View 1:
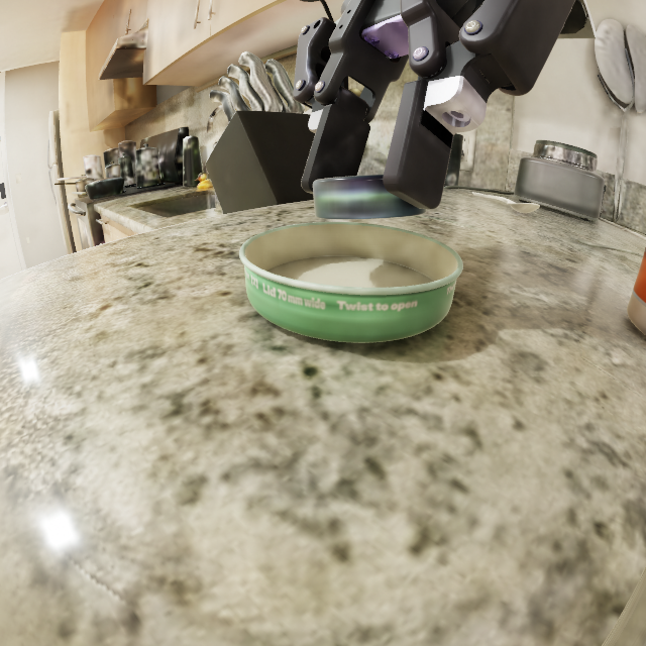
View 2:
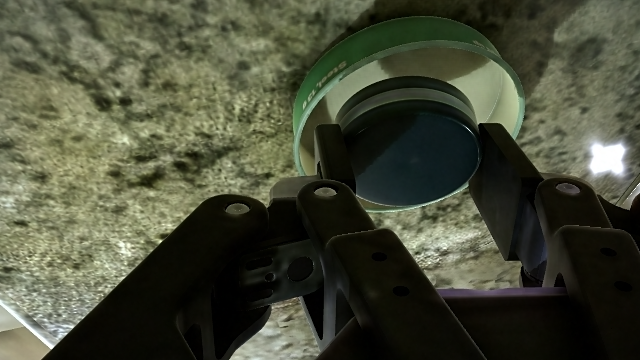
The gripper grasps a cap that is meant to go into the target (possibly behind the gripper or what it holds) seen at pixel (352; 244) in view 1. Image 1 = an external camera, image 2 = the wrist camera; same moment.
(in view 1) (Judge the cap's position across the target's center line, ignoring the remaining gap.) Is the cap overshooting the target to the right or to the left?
right
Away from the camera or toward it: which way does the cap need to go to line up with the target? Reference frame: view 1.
toward
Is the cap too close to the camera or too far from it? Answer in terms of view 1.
Too far
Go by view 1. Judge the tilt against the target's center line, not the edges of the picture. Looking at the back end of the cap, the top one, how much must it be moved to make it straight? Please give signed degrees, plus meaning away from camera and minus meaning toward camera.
-5°
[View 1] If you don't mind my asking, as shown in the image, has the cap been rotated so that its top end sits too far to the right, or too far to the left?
Its top end sits 7° too far to the left.
